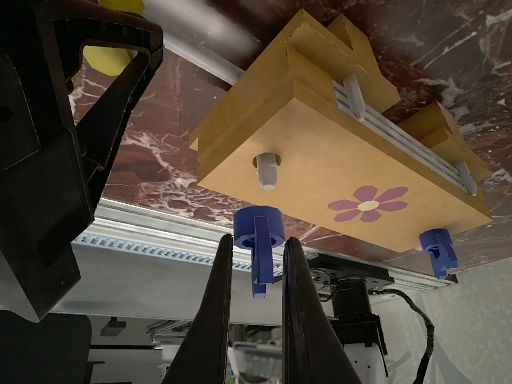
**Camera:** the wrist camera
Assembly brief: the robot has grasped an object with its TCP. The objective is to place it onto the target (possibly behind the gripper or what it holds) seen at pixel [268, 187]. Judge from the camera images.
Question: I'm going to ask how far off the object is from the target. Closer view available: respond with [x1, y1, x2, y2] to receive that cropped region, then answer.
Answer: [190, 160, 320, 290]
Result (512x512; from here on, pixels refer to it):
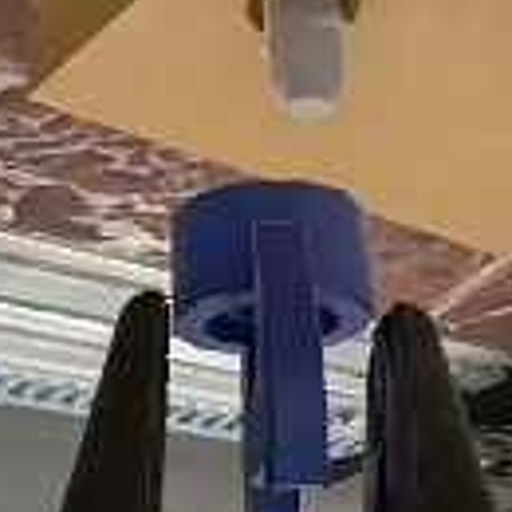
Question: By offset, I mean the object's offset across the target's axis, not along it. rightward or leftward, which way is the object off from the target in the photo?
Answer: leftward
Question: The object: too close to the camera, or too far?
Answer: Too close
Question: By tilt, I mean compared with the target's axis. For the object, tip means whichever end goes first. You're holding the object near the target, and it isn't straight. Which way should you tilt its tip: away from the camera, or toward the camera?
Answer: away
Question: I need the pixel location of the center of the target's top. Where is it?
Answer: (309, 108)
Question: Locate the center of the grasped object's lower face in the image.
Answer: (266, 217)
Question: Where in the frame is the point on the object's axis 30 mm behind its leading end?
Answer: (282, 498)
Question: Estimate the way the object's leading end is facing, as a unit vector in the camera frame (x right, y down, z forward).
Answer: [-0.05, -0.89, 0.46]
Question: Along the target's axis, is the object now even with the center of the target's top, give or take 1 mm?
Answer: no
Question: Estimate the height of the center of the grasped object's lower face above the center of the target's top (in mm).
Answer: 16 mm
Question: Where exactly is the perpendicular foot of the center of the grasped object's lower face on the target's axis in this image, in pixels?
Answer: (319, 231)
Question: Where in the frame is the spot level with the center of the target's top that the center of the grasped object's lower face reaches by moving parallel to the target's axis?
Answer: (258, 92)
